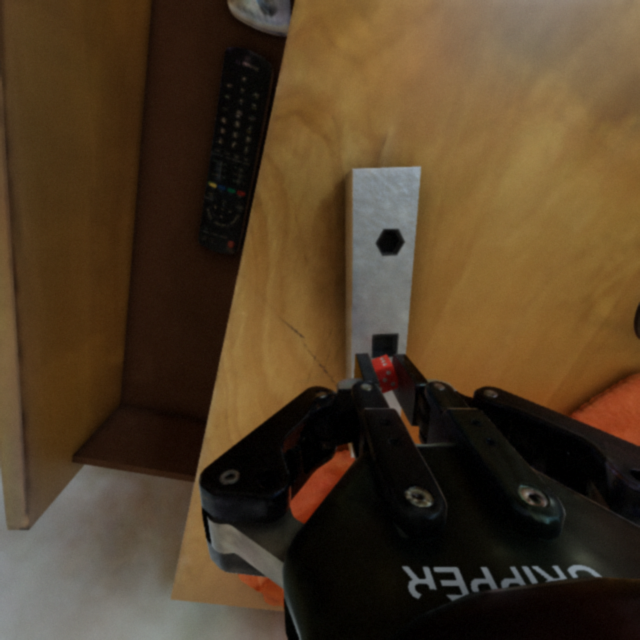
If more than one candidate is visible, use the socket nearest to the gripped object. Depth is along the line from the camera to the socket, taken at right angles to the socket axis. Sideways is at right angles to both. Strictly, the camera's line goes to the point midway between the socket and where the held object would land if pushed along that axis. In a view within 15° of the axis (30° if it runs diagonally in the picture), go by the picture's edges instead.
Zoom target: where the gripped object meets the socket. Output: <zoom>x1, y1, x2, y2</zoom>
<zoom>320, 320, 420, 420</zoom>
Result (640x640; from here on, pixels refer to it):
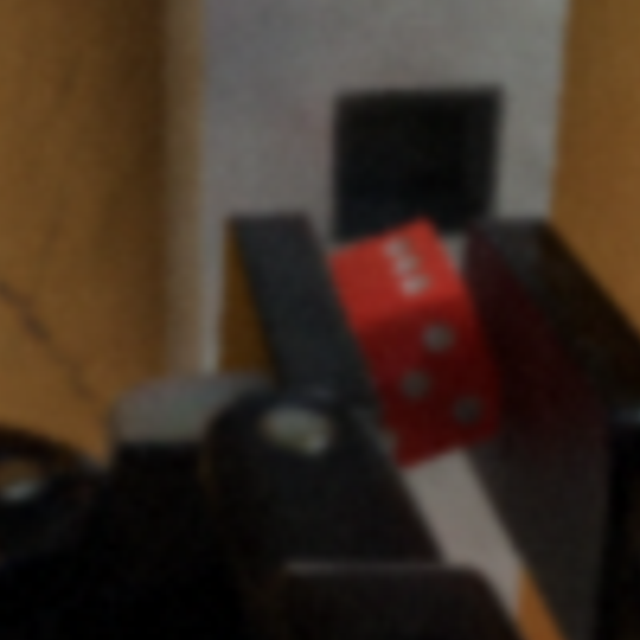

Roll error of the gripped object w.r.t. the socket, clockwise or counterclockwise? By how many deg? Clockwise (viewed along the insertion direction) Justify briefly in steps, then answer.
Across its leading end, its midline runs from [304, 339] to [453, 283]
Matched to the socket, that would run from [299, 314] to [457, 309]
So it's rolled about 21° counterclockwise
So: counterclockwise, 21°

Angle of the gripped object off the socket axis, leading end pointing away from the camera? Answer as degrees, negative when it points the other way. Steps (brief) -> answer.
If it were straight, the gripped object would be seen about 34° from end-on
It's seen about 29° from end-on
Its rear end leans 34 - 29 = 5° toward the camera, so its leading end points away from the camera
So: 5

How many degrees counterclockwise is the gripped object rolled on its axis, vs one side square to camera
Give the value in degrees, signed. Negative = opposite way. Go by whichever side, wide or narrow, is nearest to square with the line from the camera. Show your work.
Across its leading end, its midline runs from [304, 339] to [453, 283]
Square to the camera, that would run from [304, 341] to [453, 282]
So it's rolled about 1° clockwise
So: -1

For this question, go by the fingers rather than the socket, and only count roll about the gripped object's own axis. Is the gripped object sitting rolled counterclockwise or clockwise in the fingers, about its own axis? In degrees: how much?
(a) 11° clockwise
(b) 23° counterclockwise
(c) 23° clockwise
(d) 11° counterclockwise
b
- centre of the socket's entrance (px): [416, 166]
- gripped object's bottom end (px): [378, 311]
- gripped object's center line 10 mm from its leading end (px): [401, 365]
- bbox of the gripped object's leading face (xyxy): [276, 216, 479, 404]
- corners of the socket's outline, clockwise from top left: [342, 100], [496, 91], [487, 230], [337, 238]
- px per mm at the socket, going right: 10.2
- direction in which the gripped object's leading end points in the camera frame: [0.00, -0.29, 0.96]
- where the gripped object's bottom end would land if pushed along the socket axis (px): [329, 207]
